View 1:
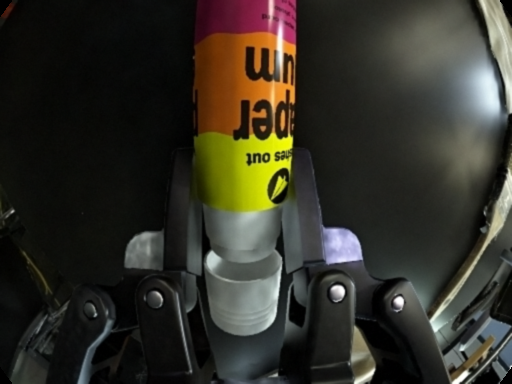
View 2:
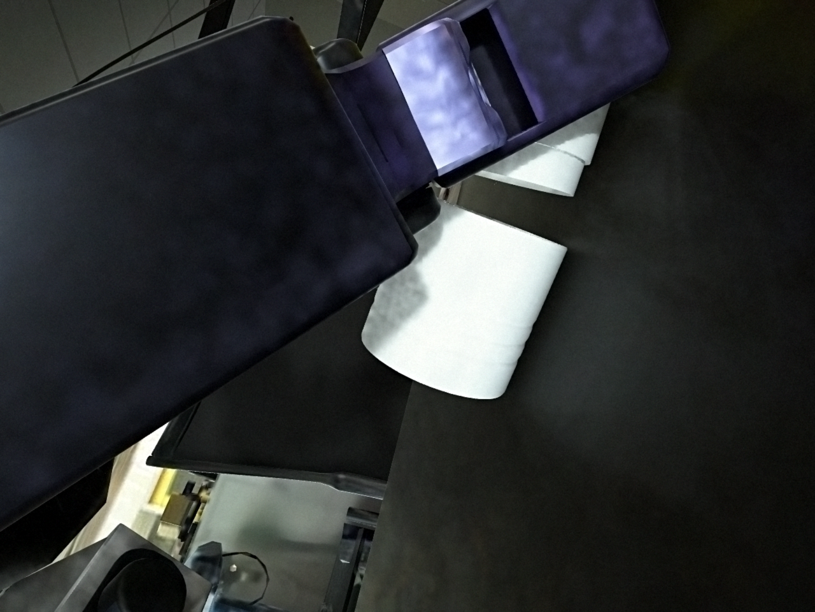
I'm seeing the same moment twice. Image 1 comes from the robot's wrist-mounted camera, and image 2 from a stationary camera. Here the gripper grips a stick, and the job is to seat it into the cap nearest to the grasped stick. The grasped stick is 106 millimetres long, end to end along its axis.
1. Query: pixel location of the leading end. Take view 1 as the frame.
[243, 242]
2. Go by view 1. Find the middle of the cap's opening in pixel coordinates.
[242, 258]
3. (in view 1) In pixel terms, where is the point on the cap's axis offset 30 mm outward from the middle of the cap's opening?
[243, 182]
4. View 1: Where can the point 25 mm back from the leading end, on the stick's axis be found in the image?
[243, 178]
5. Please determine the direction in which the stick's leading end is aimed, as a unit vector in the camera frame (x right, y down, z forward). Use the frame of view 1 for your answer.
[-0.02, 0.93, 0.37]
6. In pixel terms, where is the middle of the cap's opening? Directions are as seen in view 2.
[489, 218]
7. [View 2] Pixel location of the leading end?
[505, 182]
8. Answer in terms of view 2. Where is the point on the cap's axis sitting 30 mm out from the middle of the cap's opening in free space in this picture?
[554, 54]
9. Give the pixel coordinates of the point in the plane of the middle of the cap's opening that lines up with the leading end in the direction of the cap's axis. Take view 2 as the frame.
[491, 219]
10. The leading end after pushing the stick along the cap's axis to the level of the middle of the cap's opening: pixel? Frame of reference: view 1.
[243, 258]
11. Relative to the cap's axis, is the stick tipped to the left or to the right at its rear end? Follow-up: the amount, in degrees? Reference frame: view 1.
0°
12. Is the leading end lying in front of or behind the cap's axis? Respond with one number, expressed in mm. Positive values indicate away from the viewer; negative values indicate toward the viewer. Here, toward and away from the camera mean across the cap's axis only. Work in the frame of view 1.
0.3
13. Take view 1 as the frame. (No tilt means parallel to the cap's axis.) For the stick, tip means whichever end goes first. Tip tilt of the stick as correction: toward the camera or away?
As correction, the tip should be tilted 6° toward the camera.
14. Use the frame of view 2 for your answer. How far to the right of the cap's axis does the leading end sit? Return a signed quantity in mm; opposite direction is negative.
0.4
